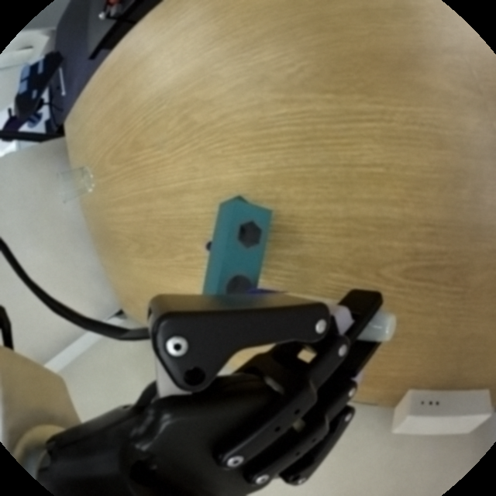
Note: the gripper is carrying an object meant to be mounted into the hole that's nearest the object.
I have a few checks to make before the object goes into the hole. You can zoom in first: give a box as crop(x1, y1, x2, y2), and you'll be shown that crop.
crop(190, 240, 290, 340)
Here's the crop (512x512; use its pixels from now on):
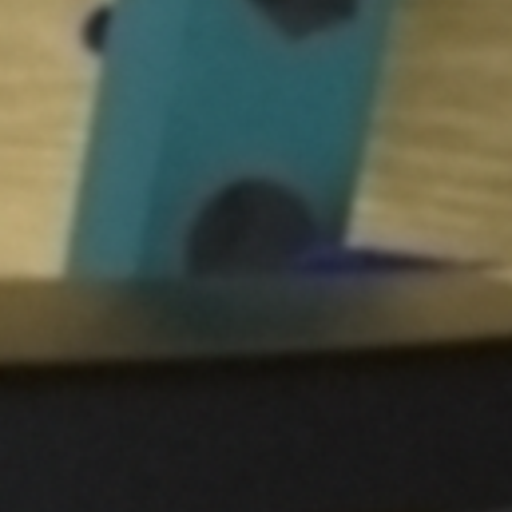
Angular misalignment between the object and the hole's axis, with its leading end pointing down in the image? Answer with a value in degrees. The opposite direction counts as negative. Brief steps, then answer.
Leading end at (316, 288)
10 mm back along its center line: (348, 296)
If it were straight, that would be at (342, 303)
The difference has a component of 6.1 px up in the image
At about 5.44 px/mm, that's 6.1 / 5.44 = 1.1 mm
Its back end leans asin(1.1 / 10) = 6° that way, so its leading end points down in the image
So: 6
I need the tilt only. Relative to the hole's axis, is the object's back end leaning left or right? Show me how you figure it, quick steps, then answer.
Leading end at (316, 288)
10 mm back along its center line: (348, 296)
If it were straight, that would be at (342, 303)
The difference has a component of 6.2 px right
At about 5.17 px/mm, that's 6.2 / 5.17 = 1.2 mm
Its back end leans asin(1.2 / 10) = 7° that way, so its leading end points left
So: right
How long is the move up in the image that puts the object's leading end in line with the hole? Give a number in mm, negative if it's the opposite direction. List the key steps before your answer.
Leading end at (316, 288), hole at (252, 247)
Gap along the axis ≈ 1.7 mm
Pushed straight in, it lands at (312, 285)
Its miss has a component of 45.9 px down in the image
Scale that way ≈ 5.32 px/mm
Offset = 45.9 / 5.32 = 8.6 mm
So: 8.6
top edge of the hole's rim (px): (251, 177)
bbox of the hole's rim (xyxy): [185, 177, 316, 315]
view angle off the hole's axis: 28°
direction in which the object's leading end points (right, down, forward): [-0.54, 0.04, 0.84]
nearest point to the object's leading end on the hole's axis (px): (256, 250)
